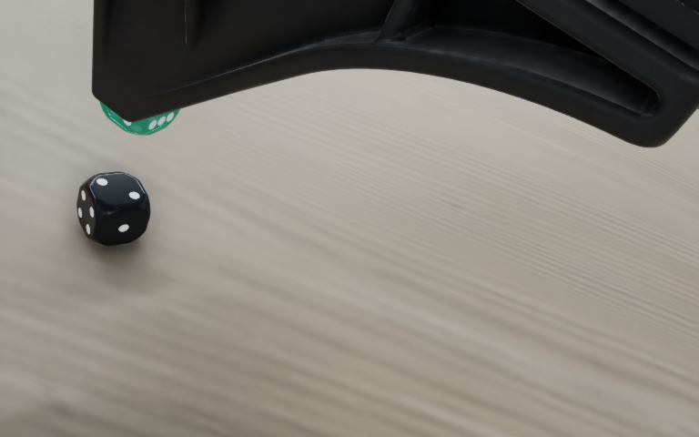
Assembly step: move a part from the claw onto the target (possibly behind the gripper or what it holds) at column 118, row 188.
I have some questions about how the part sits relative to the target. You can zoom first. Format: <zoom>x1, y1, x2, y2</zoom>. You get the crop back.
<zoom>40, 70, 210, 240</zoom>
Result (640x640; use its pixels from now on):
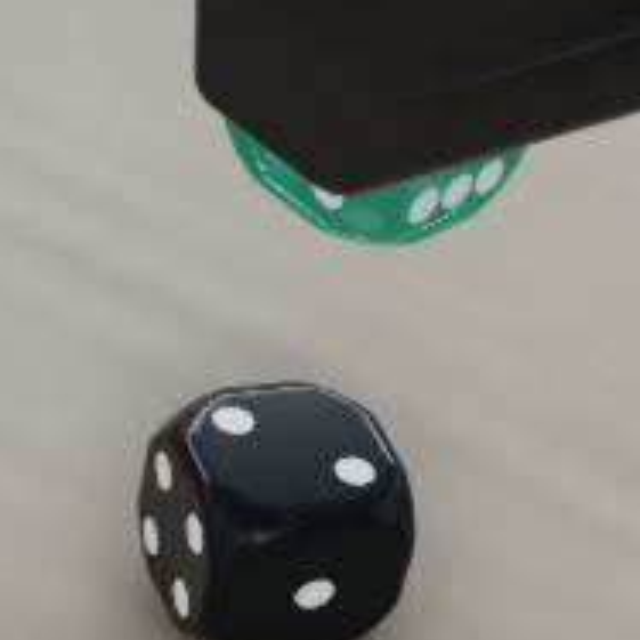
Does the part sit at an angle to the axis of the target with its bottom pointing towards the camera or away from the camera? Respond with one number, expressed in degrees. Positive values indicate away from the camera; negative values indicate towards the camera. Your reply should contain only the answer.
1
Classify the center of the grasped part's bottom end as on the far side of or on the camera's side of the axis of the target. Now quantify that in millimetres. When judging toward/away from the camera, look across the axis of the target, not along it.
7.0 mm to the far side
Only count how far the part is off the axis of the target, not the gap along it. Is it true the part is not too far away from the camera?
No
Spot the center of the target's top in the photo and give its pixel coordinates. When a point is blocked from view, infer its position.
(294, 445)
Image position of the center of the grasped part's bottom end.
(362, 179)
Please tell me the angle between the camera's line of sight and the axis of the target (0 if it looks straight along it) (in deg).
49
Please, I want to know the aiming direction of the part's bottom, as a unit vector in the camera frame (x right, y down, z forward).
[-0.38, 0.69, 0.61]
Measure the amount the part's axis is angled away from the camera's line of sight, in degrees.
54
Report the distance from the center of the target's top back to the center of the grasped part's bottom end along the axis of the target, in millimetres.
17.2
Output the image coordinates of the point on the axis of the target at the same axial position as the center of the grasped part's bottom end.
(342, 241)
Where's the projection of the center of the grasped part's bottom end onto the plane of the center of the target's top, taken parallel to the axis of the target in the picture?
(314, 380)
